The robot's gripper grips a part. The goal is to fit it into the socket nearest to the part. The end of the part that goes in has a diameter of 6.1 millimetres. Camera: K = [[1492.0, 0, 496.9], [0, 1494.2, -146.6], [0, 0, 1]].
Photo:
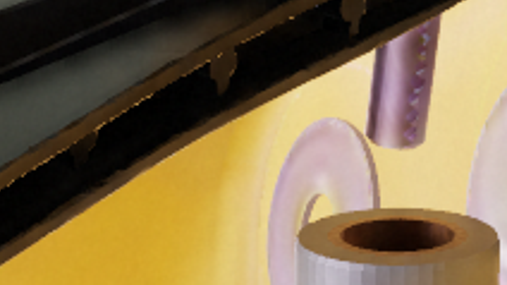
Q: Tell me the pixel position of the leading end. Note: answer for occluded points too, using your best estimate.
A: (393, 142)
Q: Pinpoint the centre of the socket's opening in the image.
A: (397, 234)
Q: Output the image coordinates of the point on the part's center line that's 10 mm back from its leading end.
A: (406, 44)
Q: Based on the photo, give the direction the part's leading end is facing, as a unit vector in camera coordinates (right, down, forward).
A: [-0.13, 0.99, 0.06]
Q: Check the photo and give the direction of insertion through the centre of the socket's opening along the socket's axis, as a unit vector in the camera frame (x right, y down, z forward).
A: [-0.01, 1.00, 0.03]
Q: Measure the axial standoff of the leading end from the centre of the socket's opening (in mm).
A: 7.2 mm
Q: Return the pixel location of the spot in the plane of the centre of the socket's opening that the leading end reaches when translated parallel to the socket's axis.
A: (393, 214)
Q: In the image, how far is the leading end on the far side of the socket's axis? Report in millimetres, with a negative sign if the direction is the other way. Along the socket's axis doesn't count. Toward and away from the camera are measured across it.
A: 7.2
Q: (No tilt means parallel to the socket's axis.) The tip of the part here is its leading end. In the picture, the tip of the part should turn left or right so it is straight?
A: right
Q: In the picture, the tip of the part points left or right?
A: left
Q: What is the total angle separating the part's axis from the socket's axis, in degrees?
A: 6.9°
